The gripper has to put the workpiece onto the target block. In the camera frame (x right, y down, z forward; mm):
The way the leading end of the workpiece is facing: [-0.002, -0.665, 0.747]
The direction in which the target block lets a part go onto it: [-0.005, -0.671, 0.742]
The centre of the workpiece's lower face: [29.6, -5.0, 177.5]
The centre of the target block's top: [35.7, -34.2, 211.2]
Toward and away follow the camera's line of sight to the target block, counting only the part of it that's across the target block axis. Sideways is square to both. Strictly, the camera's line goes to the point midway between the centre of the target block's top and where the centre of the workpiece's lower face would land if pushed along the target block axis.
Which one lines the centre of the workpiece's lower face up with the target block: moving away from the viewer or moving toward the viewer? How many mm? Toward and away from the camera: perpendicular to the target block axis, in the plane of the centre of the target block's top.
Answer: away, 2.7 mm
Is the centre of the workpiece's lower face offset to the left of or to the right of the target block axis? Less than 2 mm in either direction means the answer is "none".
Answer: left
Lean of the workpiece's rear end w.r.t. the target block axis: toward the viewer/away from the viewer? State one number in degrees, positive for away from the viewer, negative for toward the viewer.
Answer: 0
